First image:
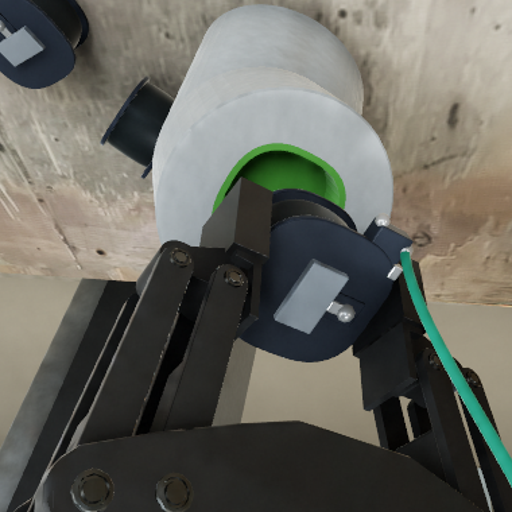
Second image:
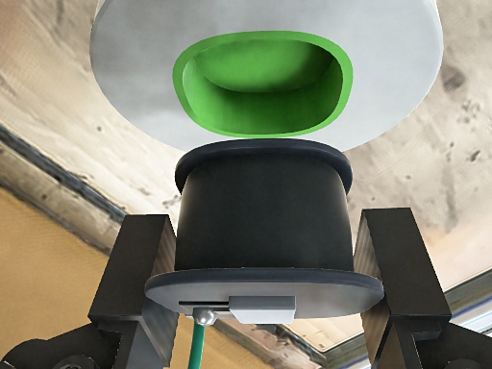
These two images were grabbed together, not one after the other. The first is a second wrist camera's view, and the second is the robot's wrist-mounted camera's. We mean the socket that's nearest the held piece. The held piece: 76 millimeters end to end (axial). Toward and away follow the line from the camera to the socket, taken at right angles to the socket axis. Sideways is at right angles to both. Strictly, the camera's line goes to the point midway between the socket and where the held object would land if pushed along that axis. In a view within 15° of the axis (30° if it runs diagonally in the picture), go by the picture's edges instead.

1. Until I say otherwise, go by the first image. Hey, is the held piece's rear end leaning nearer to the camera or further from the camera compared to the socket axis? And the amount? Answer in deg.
further, 2°
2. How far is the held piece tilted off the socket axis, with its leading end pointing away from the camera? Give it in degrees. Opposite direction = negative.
-2
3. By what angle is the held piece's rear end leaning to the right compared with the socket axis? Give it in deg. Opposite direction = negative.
-4
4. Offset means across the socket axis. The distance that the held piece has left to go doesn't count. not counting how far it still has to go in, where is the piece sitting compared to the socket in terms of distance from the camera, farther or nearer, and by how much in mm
farther, 1 mm
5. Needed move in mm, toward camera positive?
1 mm
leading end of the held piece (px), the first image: (292, 247)
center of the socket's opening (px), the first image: (280, 209)
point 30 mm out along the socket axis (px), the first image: (307, 256)
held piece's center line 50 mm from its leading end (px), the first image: (344, 383)
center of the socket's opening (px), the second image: (262, 95)
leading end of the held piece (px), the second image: (263, 184)
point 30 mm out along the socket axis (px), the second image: (261, 233)
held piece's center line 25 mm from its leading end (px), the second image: (263, 328)
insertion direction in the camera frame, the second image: [0.02, -0.93, 0.38]
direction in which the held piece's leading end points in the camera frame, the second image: [0.02, -0.89, 0.45]
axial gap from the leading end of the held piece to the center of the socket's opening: 21 mm
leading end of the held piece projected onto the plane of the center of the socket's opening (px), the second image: (263, 89)
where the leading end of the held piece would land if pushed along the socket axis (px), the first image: (274, 215)
